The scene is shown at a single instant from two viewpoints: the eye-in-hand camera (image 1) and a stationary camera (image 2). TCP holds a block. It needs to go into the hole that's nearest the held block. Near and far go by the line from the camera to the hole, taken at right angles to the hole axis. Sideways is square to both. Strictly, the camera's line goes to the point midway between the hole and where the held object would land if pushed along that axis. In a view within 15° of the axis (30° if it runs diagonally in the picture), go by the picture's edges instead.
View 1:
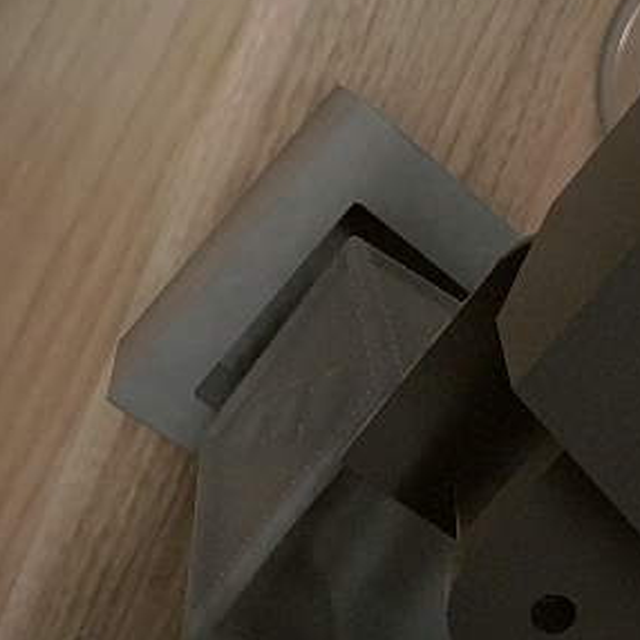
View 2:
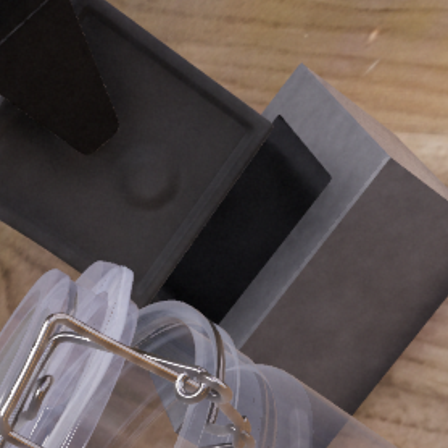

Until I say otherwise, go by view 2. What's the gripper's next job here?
Swing the block's rear end 8° toward the viewer, pivoting on its leading end. Roll it 6° clockwise, as seen from its rear end. Move the block 1 mm toward the viewer. Then slide it straight in.
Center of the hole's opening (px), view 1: (368, 366)
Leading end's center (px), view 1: (380, 394)
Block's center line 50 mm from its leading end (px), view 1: (422, 566)
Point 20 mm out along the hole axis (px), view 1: (387, 405)
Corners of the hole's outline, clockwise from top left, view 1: (356, 199), (528, 341), (379, 517), (190, 394)
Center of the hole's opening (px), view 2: (236, 232)
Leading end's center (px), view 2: (193, 204)
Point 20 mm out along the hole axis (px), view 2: (173, 188)
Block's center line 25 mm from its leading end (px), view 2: (110, 145)
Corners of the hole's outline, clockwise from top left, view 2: (279, 113), (332, 178), (189, 361), (150, 280)
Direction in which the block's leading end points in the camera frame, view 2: [0.78, 0.54, 0.33]
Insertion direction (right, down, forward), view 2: [0.73, 0.50, 0.46]
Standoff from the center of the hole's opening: 13 mm
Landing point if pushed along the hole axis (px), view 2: (234, 233)
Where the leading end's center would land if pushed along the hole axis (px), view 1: (368, 369)

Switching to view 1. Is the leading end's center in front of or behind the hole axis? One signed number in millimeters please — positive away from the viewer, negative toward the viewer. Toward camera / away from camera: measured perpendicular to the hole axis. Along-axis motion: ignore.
1
